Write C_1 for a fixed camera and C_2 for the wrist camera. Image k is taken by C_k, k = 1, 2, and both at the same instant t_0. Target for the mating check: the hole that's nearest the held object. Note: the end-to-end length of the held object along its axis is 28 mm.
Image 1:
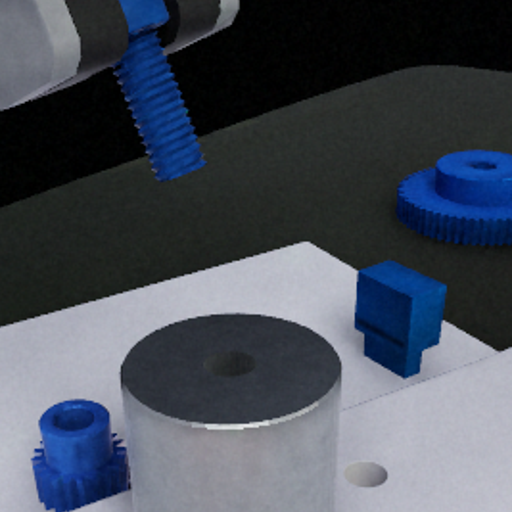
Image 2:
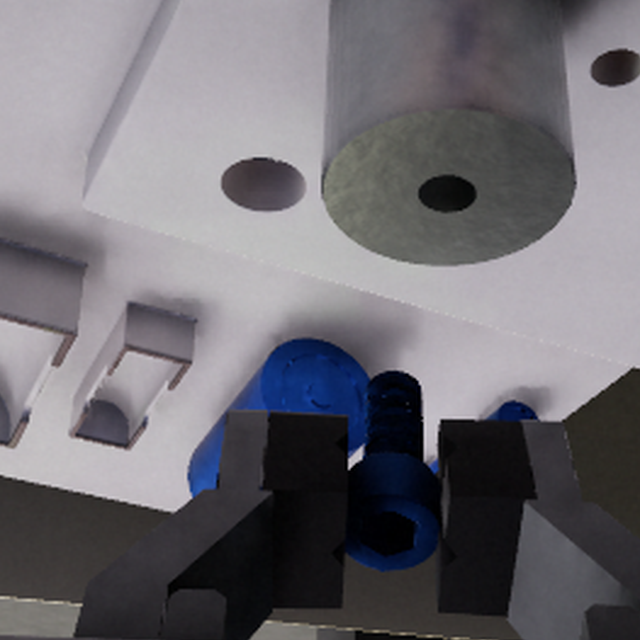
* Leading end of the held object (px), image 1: [182, 173]
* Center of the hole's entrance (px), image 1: [230, 363]
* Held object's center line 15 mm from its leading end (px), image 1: [142, 74]
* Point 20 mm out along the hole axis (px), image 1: [227, 257]
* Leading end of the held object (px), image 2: [393, 391]
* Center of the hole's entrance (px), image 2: [447, 194]
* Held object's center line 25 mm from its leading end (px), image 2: [390, 516]
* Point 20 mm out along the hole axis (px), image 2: [449, 302]
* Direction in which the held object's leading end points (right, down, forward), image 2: [0.07, -0.57, 0.82]
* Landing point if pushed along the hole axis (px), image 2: [394, 184]
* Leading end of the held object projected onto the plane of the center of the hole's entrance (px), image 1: [193, 381]

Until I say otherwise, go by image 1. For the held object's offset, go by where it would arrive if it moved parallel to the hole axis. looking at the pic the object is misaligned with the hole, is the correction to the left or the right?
to the right

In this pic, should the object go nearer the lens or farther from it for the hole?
Farther

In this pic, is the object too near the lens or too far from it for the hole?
Too near

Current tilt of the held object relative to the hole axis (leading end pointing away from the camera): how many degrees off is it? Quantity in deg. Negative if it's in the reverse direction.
-12.9

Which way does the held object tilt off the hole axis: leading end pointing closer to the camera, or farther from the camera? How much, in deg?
Closer, 12.9°

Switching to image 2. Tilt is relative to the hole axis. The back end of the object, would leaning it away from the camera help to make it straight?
Yes

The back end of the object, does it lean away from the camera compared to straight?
No
